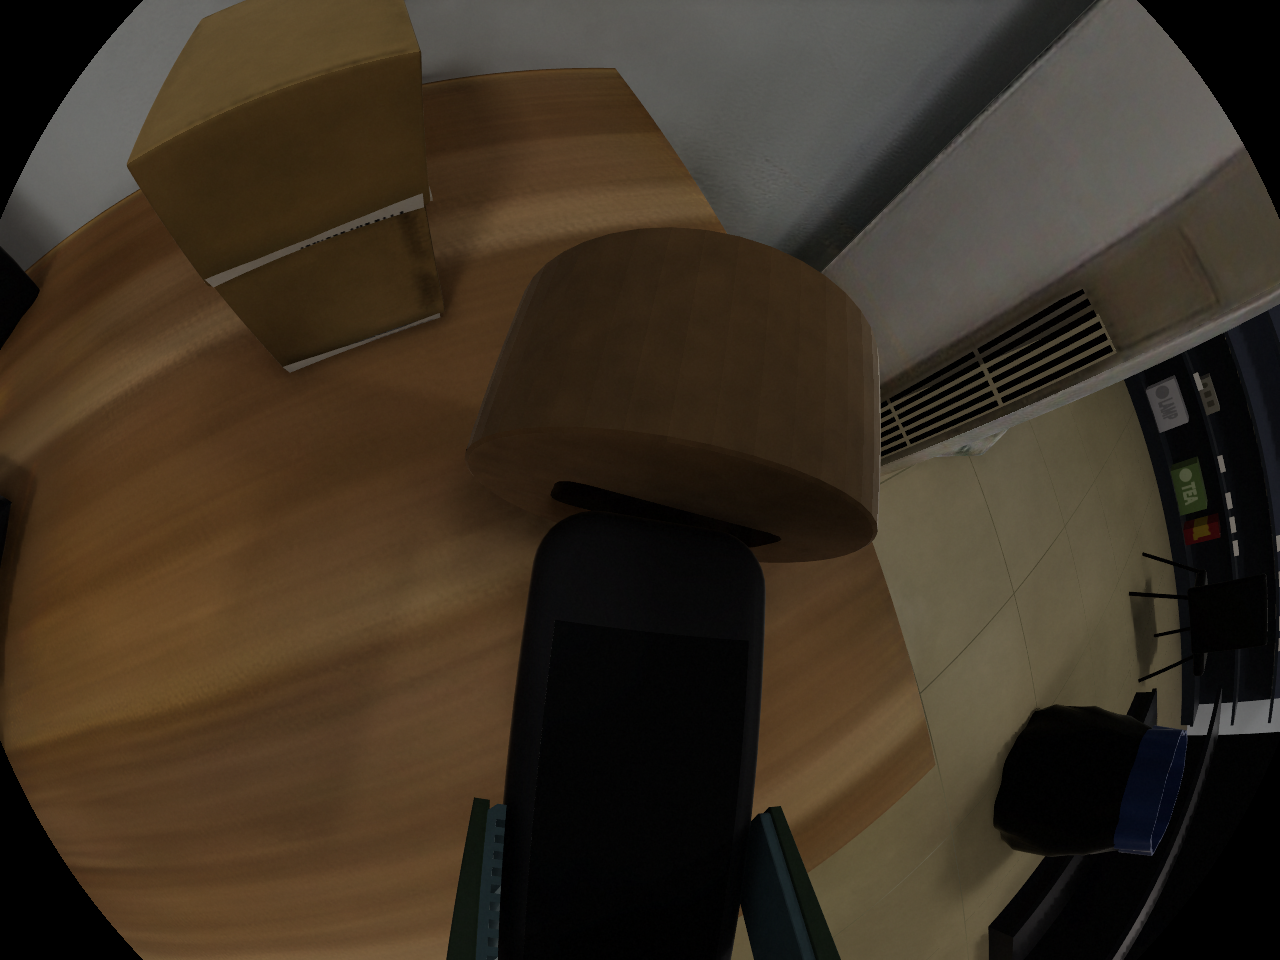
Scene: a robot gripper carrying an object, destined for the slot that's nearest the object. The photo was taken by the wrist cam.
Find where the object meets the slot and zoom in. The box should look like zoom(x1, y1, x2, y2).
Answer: zoom(370, 320, 1010, 960)
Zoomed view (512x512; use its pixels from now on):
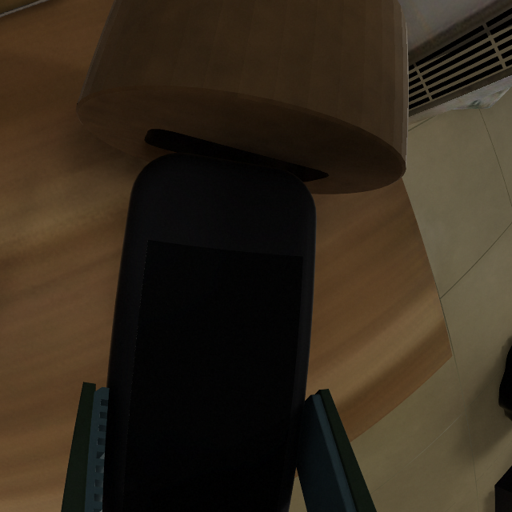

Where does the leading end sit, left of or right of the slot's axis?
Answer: Left

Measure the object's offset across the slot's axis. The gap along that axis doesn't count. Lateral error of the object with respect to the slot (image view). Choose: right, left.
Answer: Left

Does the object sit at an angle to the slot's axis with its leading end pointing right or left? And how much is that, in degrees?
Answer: Left, 6°

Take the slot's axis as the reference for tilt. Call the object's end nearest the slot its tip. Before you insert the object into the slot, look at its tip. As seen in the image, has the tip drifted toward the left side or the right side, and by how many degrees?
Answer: The left side, 6 degrees

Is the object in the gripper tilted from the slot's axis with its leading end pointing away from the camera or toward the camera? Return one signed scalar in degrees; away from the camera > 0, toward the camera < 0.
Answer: 7

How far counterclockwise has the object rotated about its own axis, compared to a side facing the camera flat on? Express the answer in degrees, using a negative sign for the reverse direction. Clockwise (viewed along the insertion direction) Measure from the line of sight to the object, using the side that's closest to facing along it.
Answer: -14

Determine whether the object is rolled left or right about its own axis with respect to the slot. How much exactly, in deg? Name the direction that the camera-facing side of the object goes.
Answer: Left, 3°

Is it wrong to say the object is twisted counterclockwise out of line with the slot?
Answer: No

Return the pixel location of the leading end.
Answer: (226, 166)

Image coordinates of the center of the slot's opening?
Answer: (237, 159)

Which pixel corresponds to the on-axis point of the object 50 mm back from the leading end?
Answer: (213, 313)

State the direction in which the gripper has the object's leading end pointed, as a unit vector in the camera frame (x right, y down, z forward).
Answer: [0.09, -0.91, 0.41]

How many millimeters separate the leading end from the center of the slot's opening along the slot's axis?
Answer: 3.3 mm

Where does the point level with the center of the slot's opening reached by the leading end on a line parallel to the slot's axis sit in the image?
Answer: (228, 157)
